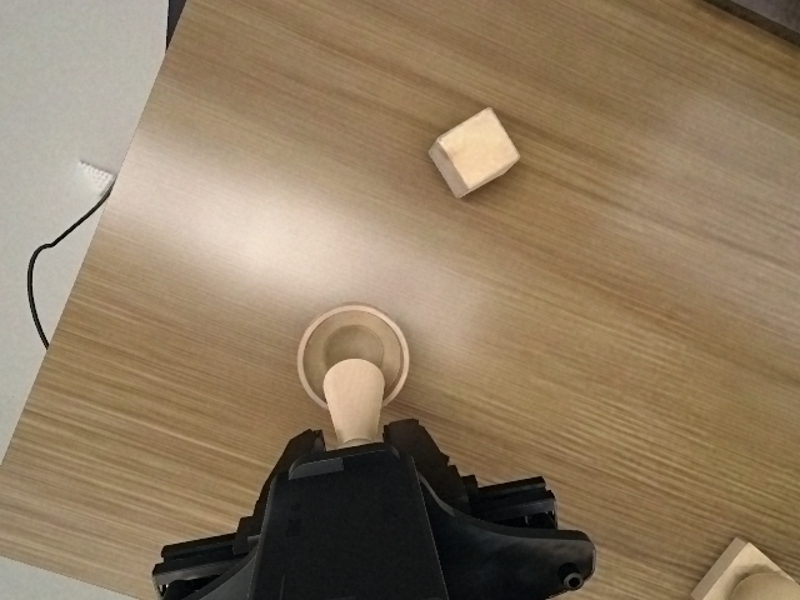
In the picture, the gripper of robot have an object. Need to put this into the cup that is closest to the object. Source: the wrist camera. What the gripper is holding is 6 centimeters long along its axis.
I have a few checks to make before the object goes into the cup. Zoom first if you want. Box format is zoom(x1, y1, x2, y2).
zoom(170, 280, 450, 560)
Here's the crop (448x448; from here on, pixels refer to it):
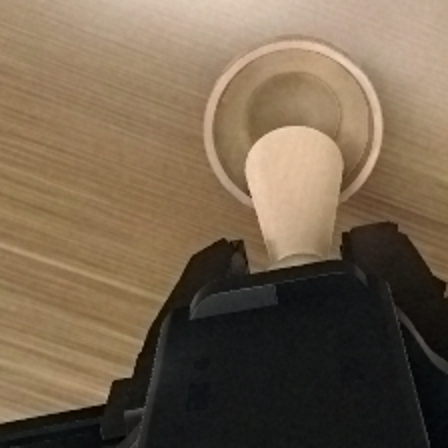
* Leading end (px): [294, 167]
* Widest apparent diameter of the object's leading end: 98 px
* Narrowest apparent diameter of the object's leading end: 82 px
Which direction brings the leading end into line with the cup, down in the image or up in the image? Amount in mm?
8.9 mm up
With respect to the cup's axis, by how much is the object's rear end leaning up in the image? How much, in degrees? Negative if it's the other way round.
-23
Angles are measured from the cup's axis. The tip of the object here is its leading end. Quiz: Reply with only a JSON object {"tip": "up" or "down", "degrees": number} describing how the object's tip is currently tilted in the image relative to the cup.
{"tip": "up", "degrees": 23}
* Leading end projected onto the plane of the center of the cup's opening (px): [294, 162]
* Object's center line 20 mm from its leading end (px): [297, 215]
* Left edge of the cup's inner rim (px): [212, 130]
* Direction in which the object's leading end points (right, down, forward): [-0.11, -0.41, 0.90]
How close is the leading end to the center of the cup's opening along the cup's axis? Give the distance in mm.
Can't tell exactly from nearly end-on: probably 0 to 23 mm. A side view would help.
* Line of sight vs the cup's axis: 8°
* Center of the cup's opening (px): [294, 129]
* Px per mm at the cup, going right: 3.8
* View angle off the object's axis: 34°
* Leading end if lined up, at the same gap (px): [294, 132]
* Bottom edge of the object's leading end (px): [293, 207]
